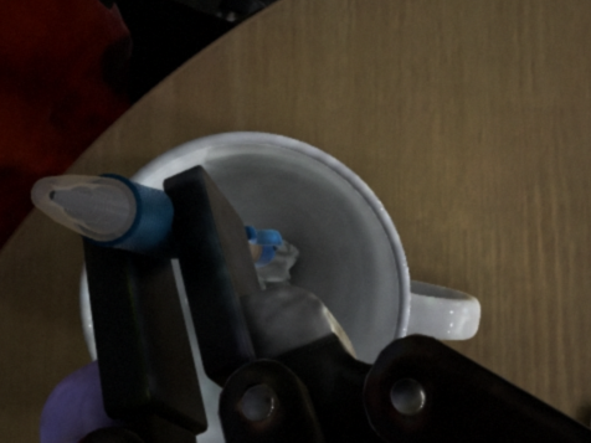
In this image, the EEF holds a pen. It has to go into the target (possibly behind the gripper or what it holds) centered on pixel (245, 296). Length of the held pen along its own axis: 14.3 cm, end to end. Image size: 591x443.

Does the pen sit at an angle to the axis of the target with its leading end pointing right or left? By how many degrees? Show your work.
Leading end at [269, 254]
50 mm back along its center line: [233, 245]
If it were straight, that would be at [260, 267]
The difference has a component of 27.8 px left
At about 3.97 px/mm, that's 27.8 / 3.97 = 7.0 mm
Its back end leans asin(7.0 / 50) = 8° that way, so its leading end points right
So: 8 degrees right
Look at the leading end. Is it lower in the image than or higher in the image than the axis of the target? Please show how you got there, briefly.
Leading end at [269, 254], target at [245, 296]
Gap along the axis ≈ 23.0 mm
Pushed straight in, it lands at [272, 249]
Its miss has a component of 47.0 px up in the image
Scale that way ≈ 2.78 px/mm
Offset = 47.0 / 2.78 = 16.9 mm
So: higher
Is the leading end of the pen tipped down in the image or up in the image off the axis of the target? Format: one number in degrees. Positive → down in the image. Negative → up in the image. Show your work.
Leading end at [269, 254]
50 mm back along its center line: [233, 245]
If it were straight, that would be at [260, 267]
The difference has a component of 22.6 px up in the image
At about 3.97 px/mm, that's 22.6 / 3.97 = 5.7 mm
Its back end leans asin(5.7 / 50) = 7° that way, so its leading end points down in the image
So: 7
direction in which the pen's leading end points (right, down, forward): [0.13, 0.12, 0.98]
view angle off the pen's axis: 11 degrees
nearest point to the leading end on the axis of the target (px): [239, 306]
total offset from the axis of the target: 19.6 mm
